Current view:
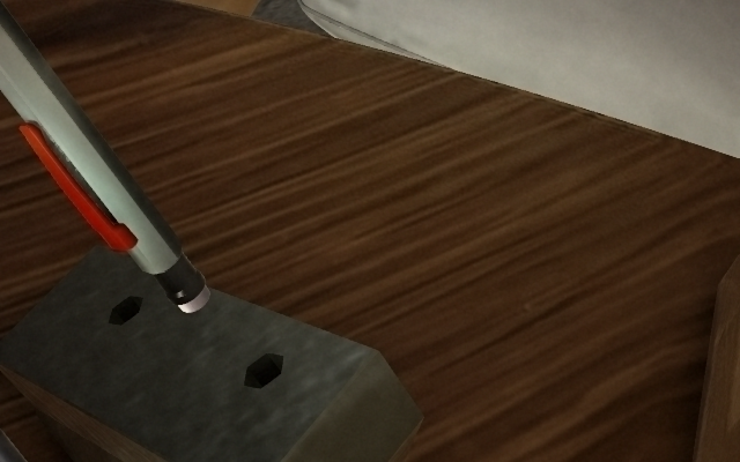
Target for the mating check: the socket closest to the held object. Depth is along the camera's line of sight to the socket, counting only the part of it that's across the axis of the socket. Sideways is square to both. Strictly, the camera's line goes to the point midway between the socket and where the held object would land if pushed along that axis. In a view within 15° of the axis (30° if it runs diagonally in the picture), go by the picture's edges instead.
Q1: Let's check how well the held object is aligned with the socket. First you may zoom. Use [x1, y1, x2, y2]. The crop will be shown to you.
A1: [50, 140, 340, 430]
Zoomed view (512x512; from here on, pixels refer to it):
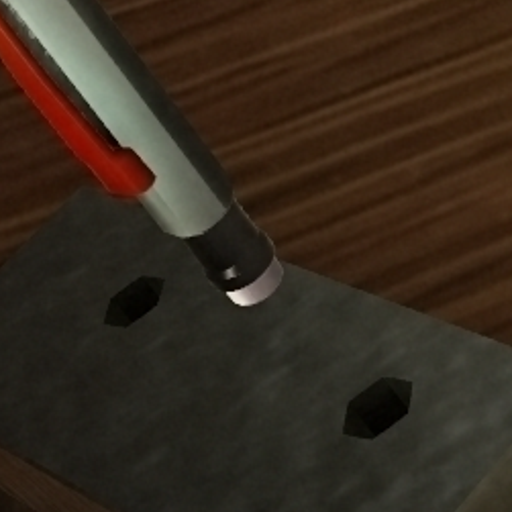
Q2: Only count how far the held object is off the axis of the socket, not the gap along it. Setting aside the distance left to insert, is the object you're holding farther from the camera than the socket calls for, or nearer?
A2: Farther
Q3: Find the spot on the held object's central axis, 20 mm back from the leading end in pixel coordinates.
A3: x=158, y=154
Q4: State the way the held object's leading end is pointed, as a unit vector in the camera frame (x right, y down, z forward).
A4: [0.44, 0.70, 0.56]
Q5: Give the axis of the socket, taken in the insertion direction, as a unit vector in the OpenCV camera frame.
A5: [0.45, 0.70, 0.56]
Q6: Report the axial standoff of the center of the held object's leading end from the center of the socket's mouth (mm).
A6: 20.9 mm
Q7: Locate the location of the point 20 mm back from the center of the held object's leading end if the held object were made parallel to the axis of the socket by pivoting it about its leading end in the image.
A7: x=157, y=155
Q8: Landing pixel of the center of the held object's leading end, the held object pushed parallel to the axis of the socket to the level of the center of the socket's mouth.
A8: x=356, y=410
